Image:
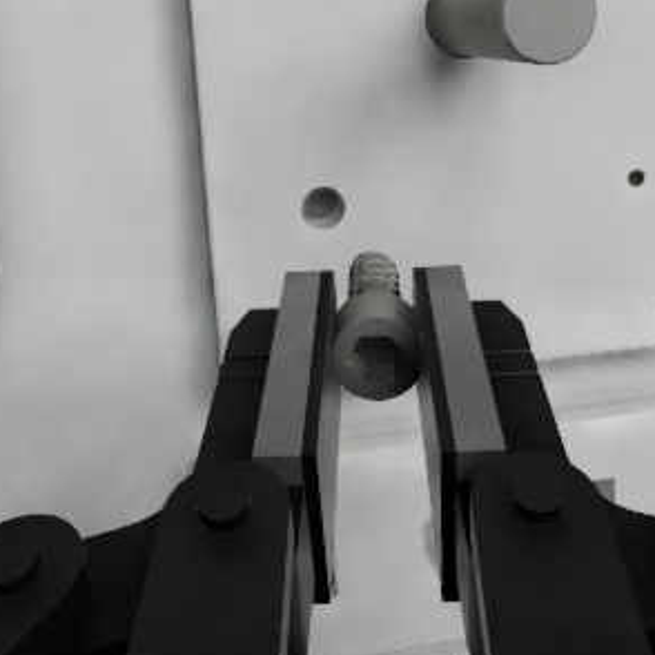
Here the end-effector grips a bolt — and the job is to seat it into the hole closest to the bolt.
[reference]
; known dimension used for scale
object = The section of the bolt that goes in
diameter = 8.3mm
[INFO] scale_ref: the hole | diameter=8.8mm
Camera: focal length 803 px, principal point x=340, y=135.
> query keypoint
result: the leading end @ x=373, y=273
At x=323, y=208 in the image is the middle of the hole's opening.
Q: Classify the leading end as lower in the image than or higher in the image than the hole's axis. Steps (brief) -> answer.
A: Leading end at x=373, y=273, hole at x=323, y=208
Gap along the axis ≈ 31.4 mm
Pushed straight in, it lands at x=342, y=227
Its miss has a component of 19.2 px toward the bottom of the picture
Scale that way ≈ 4.73 px/mm
Offset = 19.2 / 4.73 = 4.1 mm
=> Lower
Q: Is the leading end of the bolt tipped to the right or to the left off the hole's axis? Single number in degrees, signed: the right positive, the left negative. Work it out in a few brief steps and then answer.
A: Leading end at x=373, y=273
20 mm back along its center line: x=376, y=330
If it were straight, that would be at x=401, y=315
The difference has a component of 24.7 px to the left
At about 6.78 px/mm, that's 24.7 / 6.78 = 3.6 mm
Its tail end leans asin(3.6 / 20) = 10° that way, so its leading end points to the right
=> 10
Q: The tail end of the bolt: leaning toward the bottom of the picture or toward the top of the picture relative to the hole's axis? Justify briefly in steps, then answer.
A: Leading end at x=373, y=273
20 mm back along its center line: x=376, y=330
If it were straight, that would be at x=401, y=315
The difference has a component of 14.5 px toward the bottom of the picture
At about 6.64 px/mm, that's 14.5 / 6.64 = 2.2 mm
Its tail end leans asin(2.2 / 20) = 6° that way, so its leading end points toward the top of the picture
=> Down
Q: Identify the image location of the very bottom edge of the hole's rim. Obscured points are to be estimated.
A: x=323, y=230
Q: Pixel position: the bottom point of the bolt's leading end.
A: x=373, y=296
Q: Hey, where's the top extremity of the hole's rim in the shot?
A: x=323, y=187
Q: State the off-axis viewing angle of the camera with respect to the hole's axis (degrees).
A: 15
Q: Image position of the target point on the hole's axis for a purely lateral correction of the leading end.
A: x=350, y=251
